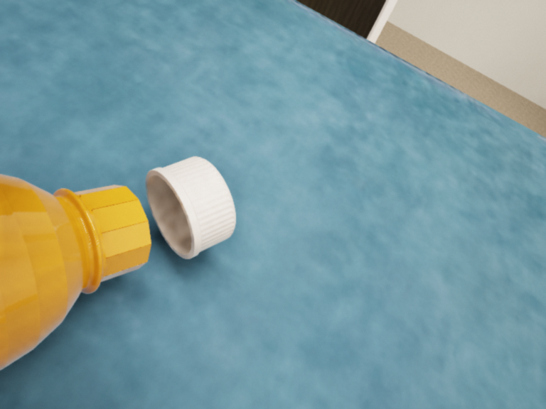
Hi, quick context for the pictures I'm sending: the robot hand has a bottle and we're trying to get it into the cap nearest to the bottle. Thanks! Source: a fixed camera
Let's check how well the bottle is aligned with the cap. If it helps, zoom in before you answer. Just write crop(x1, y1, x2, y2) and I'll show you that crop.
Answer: crop(0, 90, 290, 380)
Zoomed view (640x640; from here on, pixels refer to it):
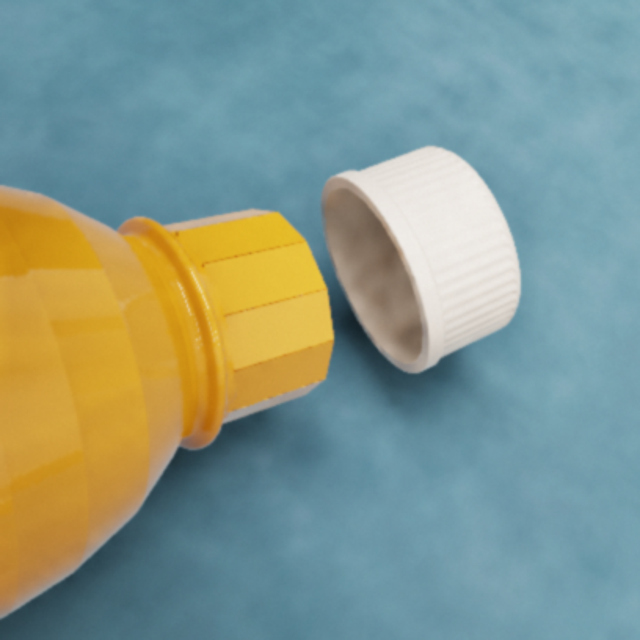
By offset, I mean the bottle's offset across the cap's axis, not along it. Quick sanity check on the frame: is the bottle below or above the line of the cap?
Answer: Above
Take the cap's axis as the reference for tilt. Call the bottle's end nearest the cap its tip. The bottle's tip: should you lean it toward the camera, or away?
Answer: toward
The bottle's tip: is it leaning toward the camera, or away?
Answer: away
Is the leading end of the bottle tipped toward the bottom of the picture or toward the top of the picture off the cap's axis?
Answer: down
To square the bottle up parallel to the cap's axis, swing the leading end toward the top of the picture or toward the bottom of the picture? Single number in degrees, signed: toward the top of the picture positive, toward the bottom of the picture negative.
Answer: 7
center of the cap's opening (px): (371, 277)
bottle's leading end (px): (279, 302)
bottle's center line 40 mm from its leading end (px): (44, 366)
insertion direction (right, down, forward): [0.76, -0.37, 0.53]
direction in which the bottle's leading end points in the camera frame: [0.66, -0.21, 0.72]
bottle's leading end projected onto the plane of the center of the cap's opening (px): (364, 266)
